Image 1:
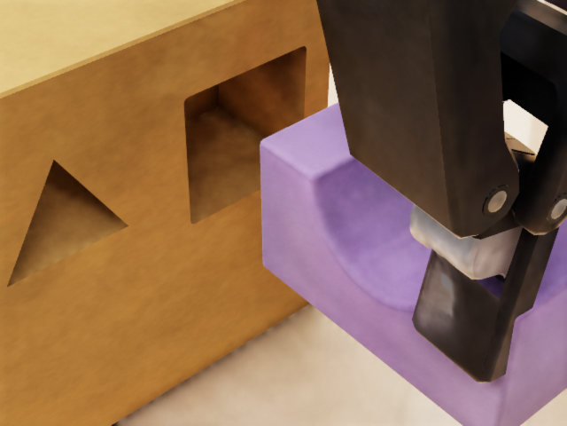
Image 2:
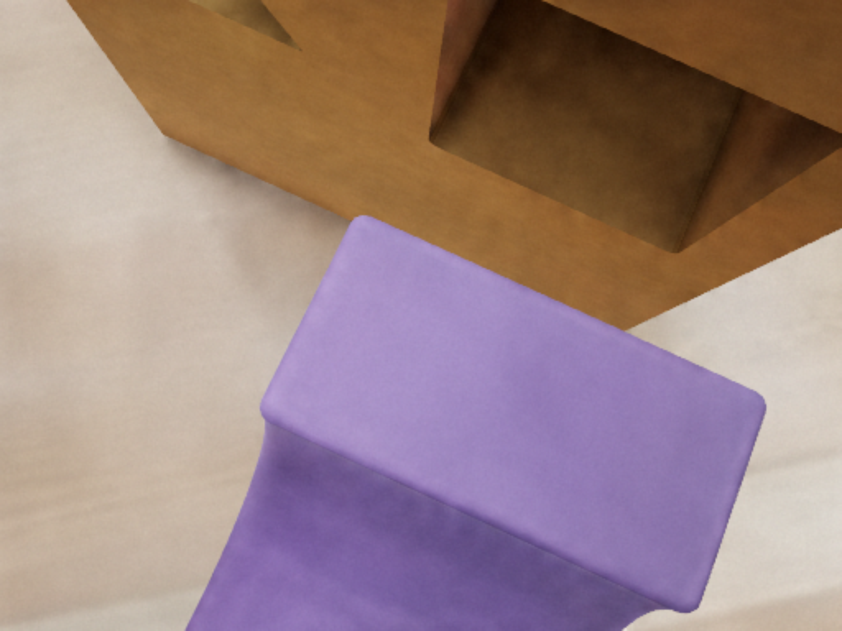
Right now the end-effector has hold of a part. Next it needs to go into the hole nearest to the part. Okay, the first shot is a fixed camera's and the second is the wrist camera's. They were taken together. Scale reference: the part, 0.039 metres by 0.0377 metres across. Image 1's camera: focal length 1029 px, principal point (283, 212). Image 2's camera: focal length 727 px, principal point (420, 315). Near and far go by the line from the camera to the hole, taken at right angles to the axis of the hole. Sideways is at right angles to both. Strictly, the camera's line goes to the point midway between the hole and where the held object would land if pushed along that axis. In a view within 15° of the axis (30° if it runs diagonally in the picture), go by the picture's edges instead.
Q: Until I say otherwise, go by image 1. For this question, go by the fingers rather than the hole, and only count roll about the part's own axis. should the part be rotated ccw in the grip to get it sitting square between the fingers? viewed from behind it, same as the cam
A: no
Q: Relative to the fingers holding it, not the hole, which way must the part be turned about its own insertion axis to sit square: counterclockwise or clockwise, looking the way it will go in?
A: Clockwise
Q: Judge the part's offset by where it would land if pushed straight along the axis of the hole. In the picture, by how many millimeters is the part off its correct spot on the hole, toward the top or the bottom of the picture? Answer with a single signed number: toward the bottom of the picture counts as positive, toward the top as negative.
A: -3 mm
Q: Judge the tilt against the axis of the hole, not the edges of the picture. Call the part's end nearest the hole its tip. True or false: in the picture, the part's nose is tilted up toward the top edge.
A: False
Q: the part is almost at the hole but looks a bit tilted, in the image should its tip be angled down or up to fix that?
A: its tip should be angled up.
